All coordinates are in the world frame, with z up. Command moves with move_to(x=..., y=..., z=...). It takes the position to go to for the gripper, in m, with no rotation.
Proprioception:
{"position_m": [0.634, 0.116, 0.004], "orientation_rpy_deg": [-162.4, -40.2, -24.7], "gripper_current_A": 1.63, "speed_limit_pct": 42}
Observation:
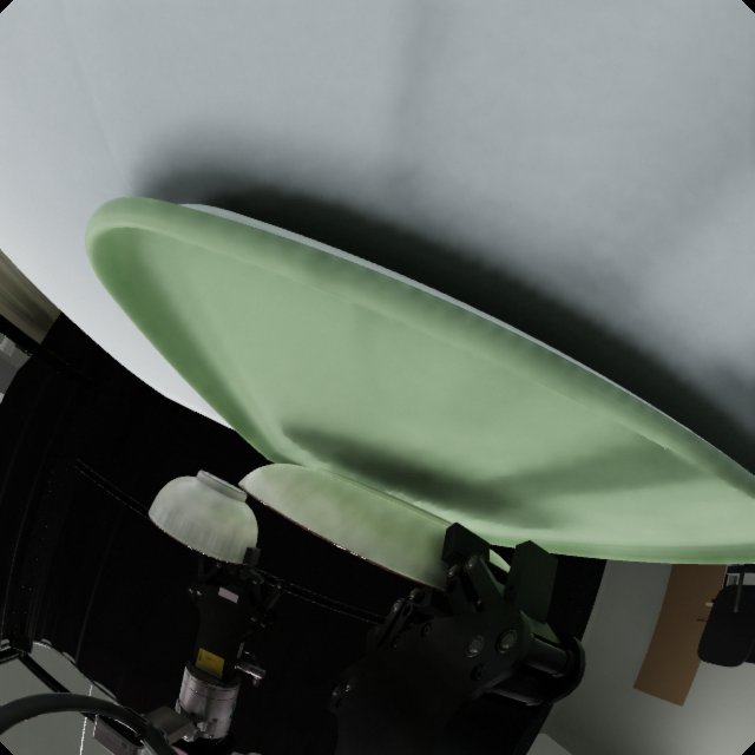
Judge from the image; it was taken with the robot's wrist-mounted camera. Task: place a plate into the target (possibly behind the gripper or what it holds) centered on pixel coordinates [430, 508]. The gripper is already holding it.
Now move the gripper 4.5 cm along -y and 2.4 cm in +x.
move_to(x=0.658, y=0.071, z=0.004)
